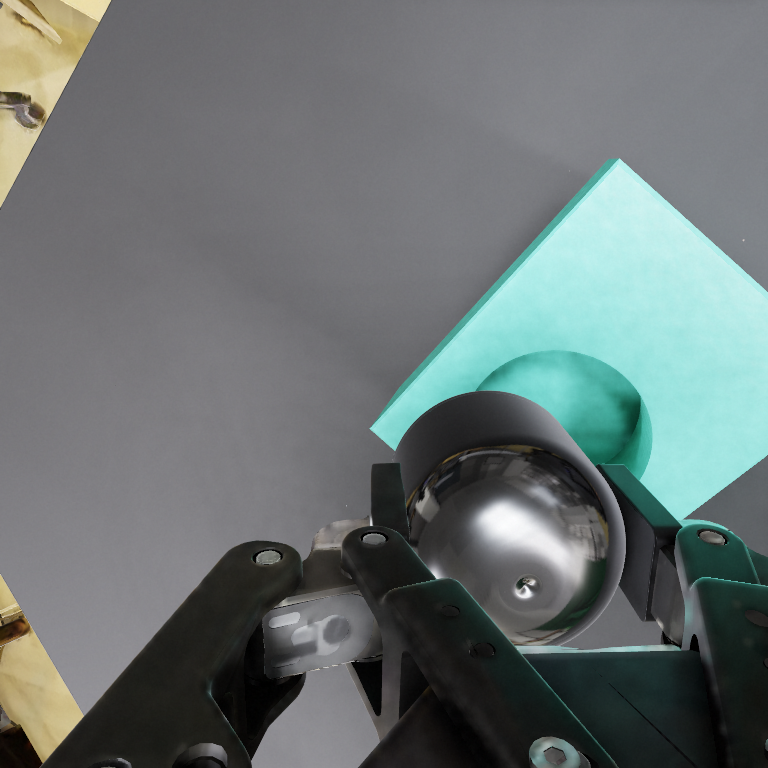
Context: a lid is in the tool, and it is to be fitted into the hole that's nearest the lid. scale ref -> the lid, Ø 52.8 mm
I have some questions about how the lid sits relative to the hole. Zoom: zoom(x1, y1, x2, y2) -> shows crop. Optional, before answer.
zoom(200, 250, 670, 720)
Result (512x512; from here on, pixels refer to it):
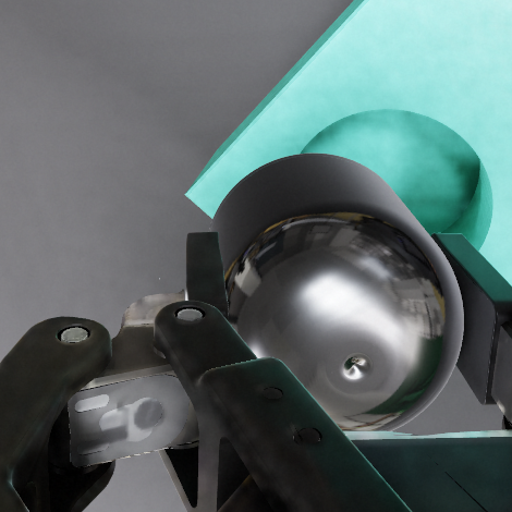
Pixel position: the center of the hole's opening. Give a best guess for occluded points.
[385, 205]
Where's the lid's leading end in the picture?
[308, 251]
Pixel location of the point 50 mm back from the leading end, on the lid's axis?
[352, 359]
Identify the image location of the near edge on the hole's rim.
[401, 110]
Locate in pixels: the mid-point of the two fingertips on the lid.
[317, 264]
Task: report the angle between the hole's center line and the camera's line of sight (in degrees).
22.8°
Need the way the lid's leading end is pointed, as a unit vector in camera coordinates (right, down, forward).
[-0.02, -0.27, 0.96]
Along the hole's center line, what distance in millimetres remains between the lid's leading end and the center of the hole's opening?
15.6 mm
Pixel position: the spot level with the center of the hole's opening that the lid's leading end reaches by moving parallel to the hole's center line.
[314, 226]
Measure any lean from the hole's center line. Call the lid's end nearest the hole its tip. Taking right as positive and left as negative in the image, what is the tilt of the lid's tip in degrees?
-15.4°
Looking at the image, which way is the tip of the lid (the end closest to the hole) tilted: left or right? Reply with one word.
left
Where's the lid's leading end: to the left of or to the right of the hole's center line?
left
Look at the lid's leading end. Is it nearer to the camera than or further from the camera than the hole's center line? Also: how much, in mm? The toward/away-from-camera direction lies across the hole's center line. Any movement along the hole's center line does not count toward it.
further, 9.3 mm
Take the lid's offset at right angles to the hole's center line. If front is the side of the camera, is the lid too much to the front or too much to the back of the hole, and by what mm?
Too much to the back, 9.3 mm.
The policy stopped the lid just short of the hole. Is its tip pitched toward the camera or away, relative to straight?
Its tip is pitched away from the camera.
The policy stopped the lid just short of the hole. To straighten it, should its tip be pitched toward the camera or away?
Its tip should be pitched toward the camera.
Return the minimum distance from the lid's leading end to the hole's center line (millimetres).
20.2 mm
